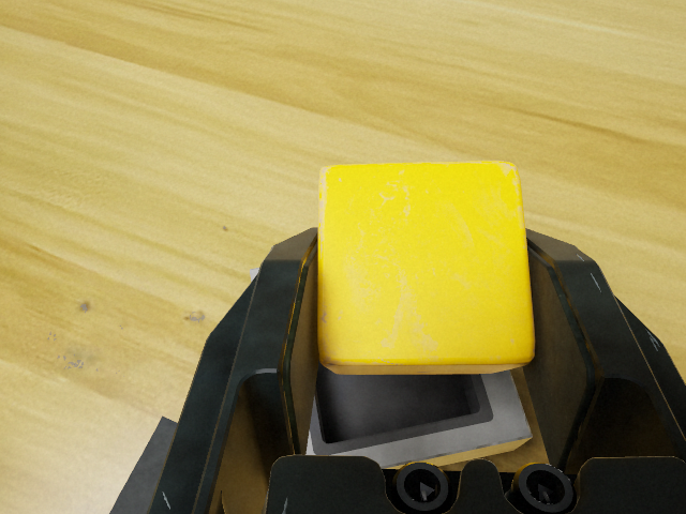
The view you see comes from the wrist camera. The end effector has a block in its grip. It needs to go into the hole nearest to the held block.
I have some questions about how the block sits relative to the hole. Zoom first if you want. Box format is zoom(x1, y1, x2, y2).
zoom(240, 70, 640, 470)
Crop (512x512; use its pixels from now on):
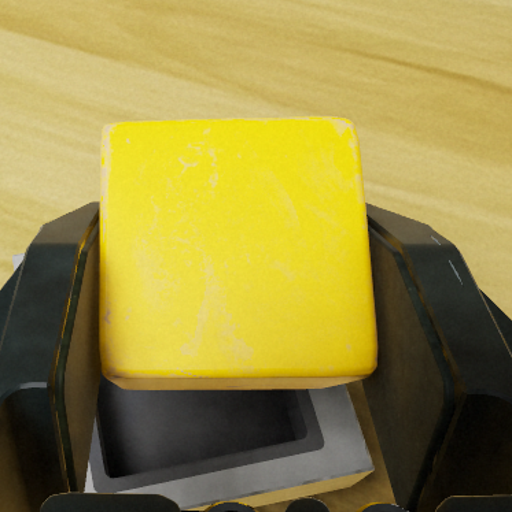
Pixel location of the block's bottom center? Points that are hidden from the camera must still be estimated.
(217,289)
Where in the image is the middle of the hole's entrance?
(185,360)
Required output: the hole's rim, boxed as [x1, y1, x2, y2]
[74, 256, 309, 480]
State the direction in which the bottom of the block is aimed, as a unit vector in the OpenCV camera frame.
[0.06, 0.25, 0.97]
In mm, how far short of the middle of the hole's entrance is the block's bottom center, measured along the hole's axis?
23.9 mm
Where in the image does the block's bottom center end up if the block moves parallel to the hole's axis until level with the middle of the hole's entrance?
(212,330)
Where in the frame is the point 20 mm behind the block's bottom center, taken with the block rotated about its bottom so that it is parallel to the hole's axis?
(223,244)
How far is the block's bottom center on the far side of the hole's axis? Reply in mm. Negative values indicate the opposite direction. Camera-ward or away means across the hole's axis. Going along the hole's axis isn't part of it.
8.0
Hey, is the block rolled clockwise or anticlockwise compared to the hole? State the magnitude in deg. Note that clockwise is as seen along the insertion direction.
Clockwise, 11°
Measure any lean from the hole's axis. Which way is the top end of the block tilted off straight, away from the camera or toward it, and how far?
Toward the camera, 13 degrees
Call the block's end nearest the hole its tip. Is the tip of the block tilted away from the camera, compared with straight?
Yes
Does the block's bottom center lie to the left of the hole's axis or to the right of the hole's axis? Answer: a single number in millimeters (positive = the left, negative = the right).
-5.8
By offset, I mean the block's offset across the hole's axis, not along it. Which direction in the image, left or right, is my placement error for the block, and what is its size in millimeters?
Right, 5.8 mm
